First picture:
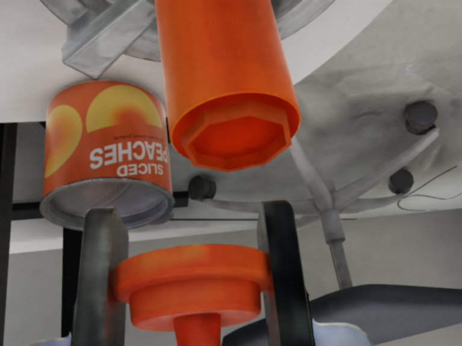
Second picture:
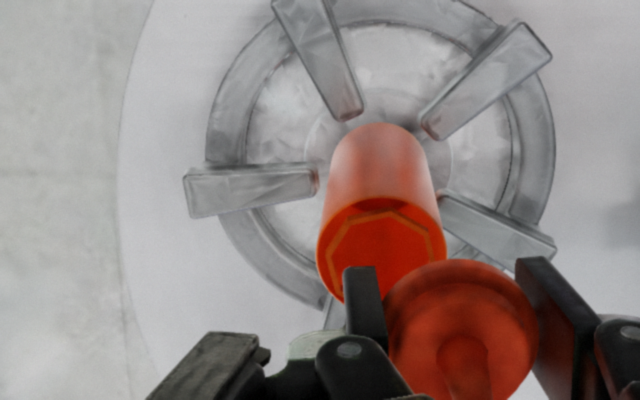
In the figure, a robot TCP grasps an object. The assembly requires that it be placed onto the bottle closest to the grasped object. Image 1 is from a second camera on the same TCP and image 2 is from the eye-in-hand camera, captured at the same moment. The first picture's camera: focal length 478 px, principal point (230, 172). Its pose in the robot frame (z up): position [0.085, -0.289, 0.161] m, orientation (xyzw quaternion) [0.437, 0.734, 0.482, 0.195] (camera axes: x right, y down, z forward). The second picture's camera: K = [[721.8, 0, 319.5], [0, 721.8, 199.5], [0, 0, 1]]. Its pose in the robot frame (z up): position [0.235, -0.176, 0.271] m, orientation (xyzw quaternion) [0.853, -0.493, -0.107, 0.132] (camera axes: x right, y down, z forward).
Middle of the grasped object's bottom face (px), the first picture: (193, 266)
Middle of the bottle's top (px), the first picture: (238, 145)
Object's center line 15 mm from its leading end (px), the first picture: (196, 335)
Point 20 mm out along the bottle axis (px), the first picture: (250, 214)
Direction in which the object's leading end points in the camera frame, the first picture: [-0.08, -0.90, 0.42]
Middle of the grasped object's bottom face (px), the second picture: (453, 331)
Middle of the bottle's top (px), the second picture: (381, 264)
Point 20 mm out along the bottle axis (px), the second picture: (383, 299)
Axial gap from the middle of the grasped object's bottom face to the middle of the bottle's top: 31.7 mm
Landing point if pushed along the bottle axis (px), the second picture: (438, 271)
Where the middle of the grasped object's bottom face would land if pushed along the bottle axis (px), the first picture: (181, 146)
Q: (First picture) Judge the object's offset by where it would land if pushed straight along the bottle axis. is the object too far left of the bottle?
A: yes
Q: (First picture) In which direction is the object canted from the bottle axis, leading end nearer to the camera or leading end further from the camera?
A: Nearer
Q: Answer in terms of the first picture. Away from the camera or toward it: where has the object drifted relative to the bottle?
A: Toward it
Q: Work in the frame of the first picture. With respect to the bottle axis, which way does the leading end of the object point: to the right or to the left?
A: Right
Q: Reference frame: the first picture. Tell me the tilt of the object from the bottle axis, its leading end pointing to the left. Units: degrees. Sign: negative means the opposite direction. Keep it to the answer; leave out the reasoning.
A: -3
